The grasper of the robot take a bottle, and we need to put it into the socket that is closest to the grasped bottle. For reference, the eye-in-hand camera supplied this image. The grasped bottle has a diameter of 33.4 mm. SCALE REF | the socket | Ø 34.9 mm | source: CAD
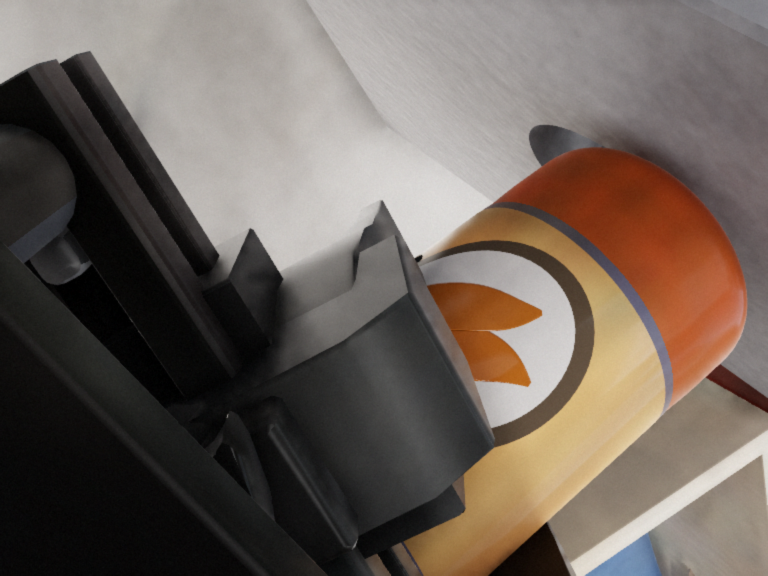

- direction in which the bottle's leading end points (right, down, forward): [0.77, -0.55, 0.33]
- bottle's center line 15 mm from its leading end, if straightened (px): (574, 333)
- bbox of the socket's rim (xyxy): [528, 124, 721, 280]
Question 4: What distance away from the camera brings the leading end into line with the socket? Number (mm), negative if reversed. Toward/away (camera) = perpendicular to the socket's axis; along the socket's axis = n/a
14.1
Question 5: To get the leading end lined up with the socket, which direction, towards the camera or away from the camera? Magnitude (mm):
14.1 mm away
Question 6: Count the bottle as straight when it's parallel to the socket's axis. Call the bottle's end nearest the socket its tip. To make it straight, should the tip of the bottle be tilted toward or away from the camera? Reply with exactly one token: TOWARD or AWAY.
TOWARD
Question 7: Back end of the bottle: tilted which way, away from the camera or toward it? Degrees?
Toward the camera, 19.9°
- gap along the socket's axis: 6.2 mm
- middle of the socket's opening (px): (620, 204)
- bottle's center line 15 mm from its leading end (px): (569, 311)
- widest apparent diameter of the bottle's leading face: 240 px
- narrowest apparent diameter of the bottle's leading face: 141 px
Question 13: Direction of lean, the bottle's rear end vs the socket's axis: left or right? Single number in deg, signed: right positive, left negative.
-9.5
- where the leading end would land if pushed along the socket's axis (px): (678, 210)
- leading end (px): (648, 246)
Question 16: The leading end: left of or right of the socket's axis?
right
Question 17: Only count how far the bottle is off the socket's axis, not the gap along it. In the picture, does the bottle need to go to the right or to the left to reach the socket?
It needs to go to the left.
